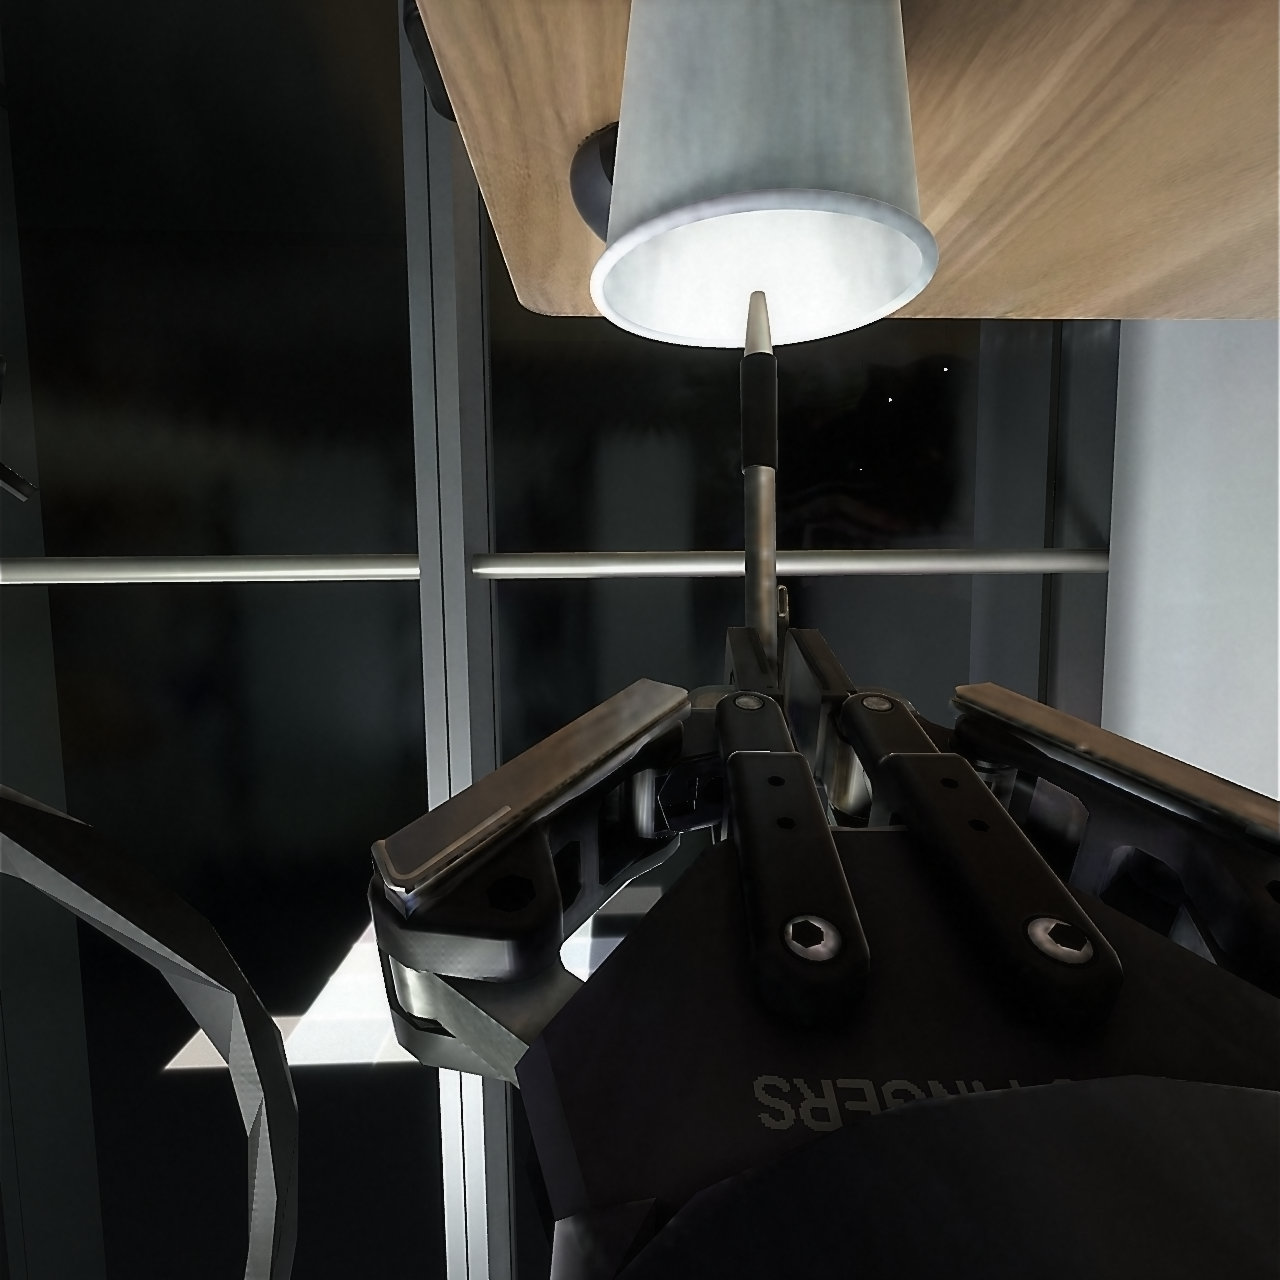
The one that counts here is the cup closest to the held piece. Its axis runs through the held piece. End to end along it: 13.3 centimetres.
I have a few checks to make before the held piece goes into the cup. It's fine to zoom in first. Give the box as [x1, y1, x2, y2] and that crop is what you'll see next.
[330, 0, 1030, 700]
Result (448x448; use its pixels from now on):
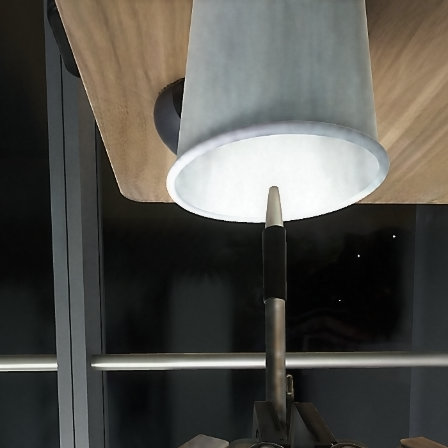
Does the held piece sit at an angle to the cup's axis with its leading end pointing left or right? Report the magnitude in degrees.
left, 0.8 degrees
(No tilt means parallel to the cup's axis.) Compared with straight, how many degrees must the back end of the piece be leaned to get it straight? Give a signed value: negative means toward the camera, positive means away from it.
+11.7°
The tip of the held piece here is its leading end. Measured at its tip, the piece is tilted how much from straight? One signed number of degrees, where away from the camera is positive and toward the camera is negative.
+11.7°
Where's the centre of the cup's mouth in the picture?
(273, 187)
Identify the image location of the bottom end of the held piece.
(273, 188)
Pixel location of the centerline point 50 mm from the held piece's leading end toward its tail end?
(275, 305)
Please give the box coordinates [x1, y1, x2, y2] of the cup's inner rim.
[175, 135, 379, 220]
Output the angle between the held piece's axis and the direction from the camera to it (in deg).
57.2 degrees
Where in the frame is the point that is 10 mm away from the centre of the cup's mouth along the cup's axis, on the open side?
(273, 212)
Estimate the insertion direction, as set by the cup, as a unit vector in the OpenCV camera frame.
[-0.01, -1.00, -0.09]
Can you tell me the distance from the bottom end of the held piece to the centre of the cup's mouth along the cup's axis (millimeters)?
1.1 mm
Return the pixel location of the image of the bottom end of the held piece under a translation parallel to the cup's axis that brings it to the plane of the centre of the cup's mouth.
(273, 186)
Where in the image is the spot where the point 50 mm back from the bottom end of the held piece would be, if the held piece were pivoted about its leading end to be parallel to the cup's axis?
(273, 311)
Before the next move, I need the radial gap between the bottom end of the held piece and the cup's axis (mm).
1.4 mm
